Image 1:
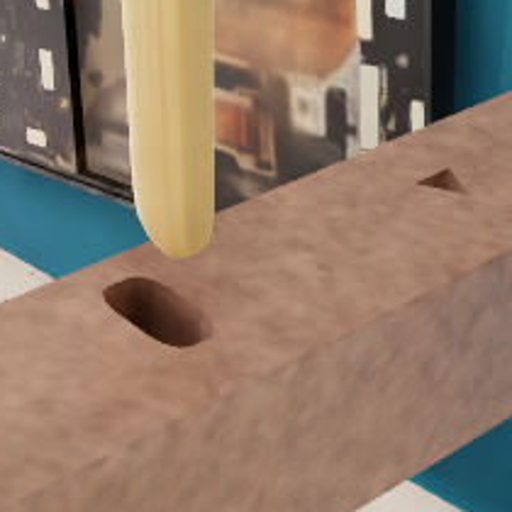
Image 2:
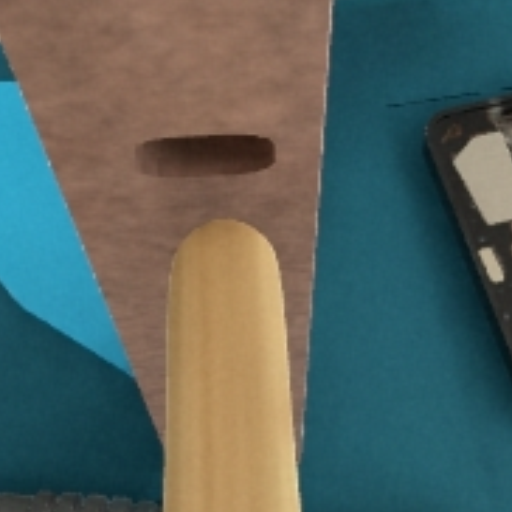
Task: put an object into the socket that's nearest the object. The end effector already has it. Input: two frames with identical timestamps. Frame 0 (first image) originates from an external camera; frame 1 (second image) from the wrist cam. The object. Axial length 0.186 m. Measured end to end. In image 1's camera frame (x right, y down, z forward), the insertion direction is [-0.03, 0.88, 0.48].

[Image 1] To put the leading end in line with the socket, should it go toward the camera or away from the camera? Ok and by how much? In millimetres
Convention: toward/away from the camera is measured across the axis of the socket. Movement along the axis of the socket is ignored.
Toward, 3.2 mm
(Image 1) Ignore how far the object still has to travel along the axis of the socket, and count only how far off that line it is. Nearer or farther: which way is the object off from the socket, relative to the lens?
Farther
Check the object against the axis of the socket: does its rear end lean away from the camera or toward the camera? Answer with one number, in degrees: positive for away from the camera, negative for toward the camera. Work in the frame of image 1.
-5
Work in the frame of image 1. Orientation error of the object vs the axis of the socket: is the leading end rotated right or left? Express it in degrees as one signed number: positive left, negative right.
-6
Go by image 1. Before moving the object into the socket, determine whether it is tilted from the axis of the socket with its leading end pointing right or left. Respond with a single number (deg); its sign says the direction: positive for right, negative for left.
6
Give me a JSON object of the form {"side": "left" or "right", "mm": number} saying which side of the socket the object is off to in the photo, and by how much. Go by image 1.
{"side": "right", "mm": 1.0}
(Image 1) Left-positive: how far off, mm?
-1.0 mm
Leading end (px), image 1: (174,250)
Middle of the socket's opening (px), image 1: (158,311)
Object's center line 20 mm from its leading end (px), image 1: (169,91)
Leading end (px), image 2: (223,225)
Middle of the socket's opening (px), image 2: (204,156)
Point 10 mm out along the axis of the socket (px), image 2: (205,255)
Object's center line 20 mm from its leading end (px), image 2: (229,438)
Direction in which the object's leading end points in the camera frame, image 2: [-0.07, -0.73, 0.68]
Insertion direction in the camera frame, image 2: [-0.06, -0.82, 0.57]
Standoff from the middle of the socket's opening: 5.8 mm
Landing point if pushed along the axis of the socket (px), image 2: (221,171)
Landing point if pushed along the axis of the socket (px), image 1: (170,295)
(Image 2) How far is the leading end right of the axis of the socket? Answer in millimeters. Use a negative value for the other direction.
1.6
